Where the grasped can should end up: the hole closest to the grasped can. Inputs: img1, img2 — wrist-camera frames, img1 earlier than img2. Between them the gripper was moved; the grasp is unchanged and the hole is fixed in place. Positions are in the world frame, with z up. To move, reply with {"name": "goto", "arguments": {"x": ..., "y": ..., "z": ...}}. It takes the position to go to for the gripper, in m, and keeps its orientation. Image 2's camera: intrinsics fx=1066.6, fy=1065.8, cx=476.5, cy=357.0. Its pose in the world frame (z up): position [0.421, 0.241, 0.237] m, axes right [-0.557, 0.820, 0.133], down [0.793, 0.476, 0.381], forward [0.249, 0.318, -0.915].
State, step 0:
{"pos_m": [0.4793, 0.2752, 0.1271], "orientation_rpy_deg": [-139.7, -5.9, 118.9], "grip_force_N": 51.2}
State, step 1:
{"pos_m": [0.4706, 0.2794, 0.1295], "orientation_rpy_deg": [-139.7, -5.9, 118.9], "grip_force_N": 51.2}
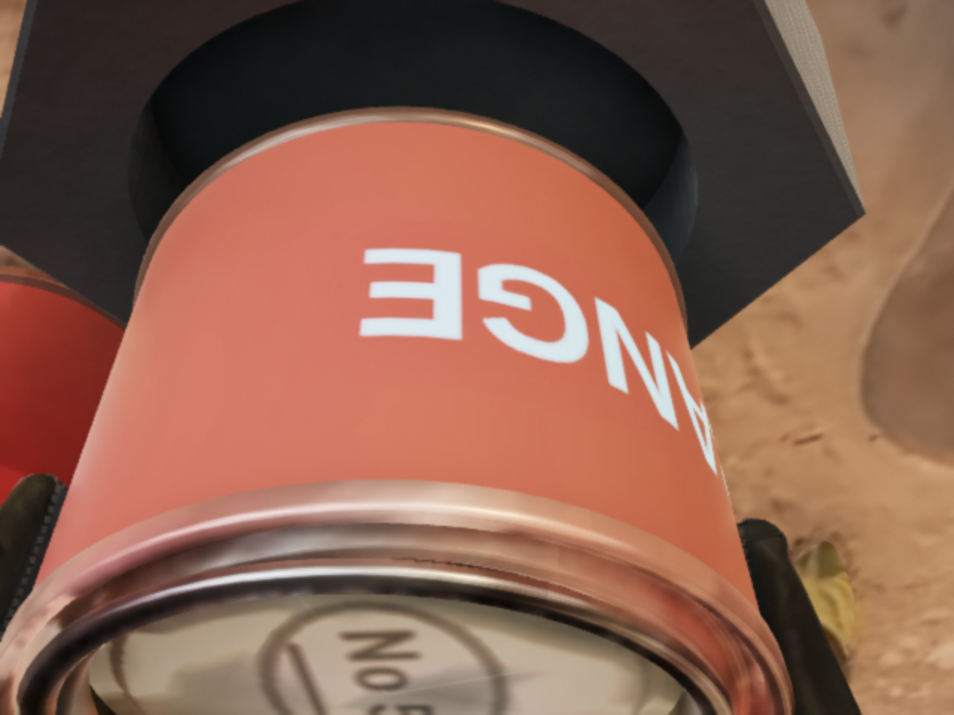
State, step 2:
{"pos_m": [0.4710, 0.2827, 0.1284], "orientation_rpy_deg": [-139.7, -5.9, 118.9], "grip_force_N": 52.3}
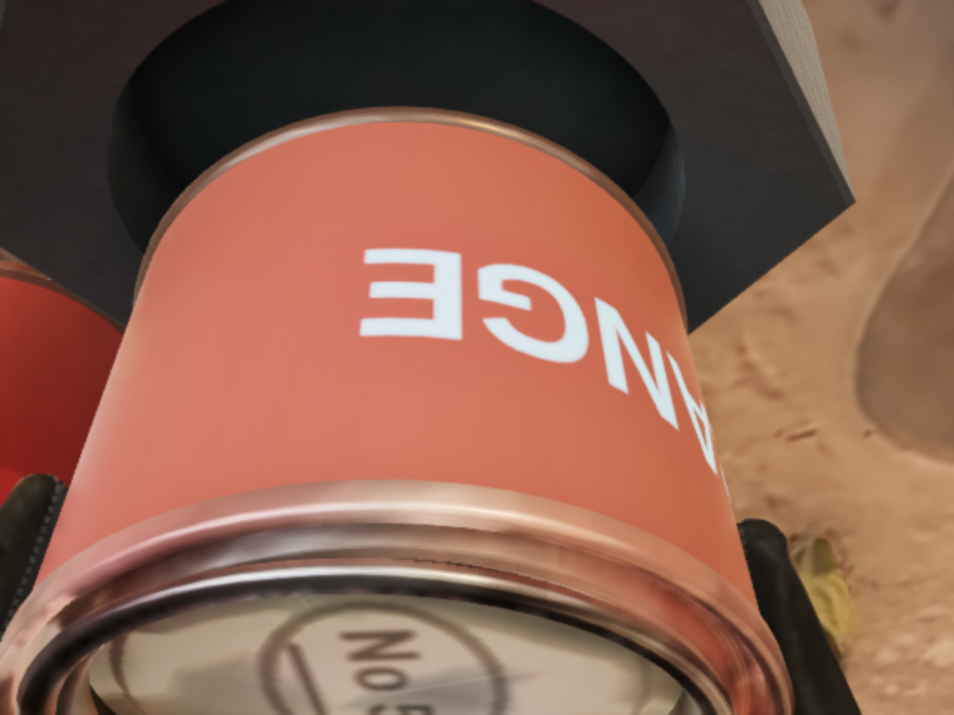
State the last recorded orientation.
[-139.7, -5.9, 118.9]
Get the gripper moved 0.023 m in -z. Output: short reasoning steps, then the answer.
Now at [0.4710, 0.2827, 0.1284]
Move by [0.0000, 0.0000, -0.0230]
x: 0.4710 + 0.0000 = 0.4710
y: 0.2827 + 0.0000 = 0.2827
z: 0.1284 - 0.0230 = 0.1054
Answer: {"name": "goto", "arguments": {"x": 0.4710, "y": 0.2827, "z": 0.1054}}
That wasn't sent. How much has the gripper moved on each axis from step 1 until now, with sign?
[0.0004, 0.0033, -0.0011]
